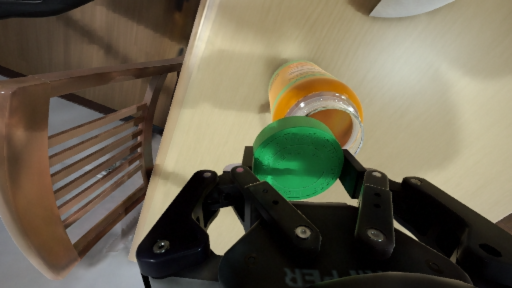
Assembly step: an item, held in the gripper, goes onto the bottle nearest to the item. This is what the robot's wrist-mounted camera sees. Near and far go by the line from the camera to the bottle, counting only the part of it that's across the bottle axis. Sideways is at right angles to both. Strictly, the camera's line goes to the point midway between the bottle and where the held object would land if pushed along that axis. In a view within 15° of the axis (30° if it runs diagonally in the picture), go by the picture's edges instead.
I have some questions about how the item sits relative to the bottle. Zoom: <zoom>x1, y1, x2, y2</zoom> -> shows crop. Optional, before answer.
<zoom>150, 0, 420, 270</zoom>
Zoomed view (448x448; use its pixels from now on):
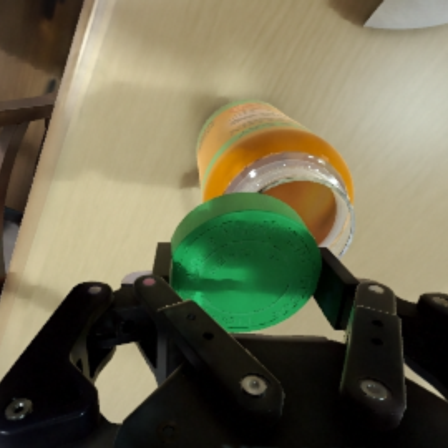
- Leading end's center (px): (237, 257)
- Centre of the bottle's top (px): (292, 235)
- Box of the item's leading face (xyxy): [168, 192, 308, 308]
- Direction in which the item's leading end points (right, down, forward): [0.00, -0.52, 0.86]
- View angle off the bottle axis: 33 degrees
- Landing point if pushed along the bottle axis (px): (235, 249)
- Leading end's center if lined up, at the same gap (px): (297, 242)
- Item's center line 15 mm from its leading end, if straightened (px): (242, 274)
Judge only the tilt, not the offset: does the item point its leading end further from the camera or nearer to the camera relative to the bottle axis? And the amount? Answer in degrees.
Nearer, 3 degrees
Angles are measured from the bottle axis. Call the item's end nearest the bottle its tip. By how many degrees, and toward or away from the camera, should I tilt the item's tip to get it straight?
3 degrees, away from the camera.
